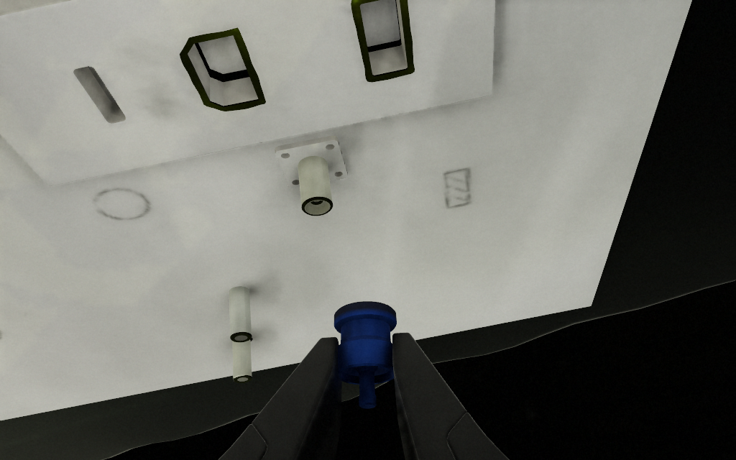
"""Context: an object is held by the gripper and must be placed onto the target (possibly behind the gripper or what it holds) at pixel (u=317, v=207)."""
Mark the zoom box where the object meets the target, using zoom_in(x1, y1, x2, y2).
zoom_in(120, 30, 530, 440)
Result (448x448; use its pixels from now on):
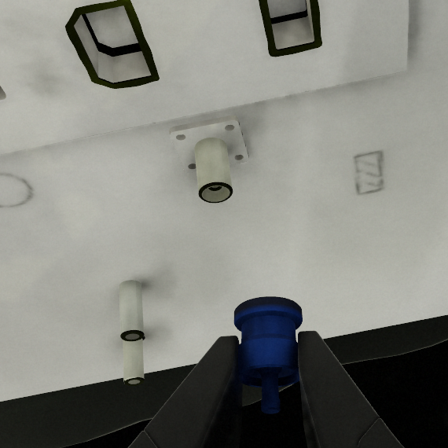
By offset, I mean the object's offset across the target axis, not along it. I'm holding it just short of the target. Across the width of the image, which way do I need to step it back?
To the left.
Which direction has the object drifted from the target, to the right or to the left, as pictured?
It has drifted to the right.
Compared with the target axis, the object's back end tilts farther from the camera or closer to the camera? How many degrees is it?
1 deg farther
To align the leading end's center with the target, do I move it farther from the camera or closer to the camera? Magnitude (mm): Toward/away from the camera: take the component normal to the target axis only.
3.7 mm farther
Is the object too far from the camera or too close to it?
Too close to the camera, by 3.7 mm.
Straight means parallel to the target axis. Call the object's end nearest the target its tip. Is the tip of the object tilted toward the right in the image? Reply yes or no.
yes
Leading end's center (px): (267, 309)
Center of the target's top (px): (216, 193)
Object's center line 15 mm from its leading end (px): (269, 375)
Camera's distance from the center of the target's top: 17.8 cm
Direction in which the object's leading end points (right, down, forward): [-0.02, -0.84, 0.54]
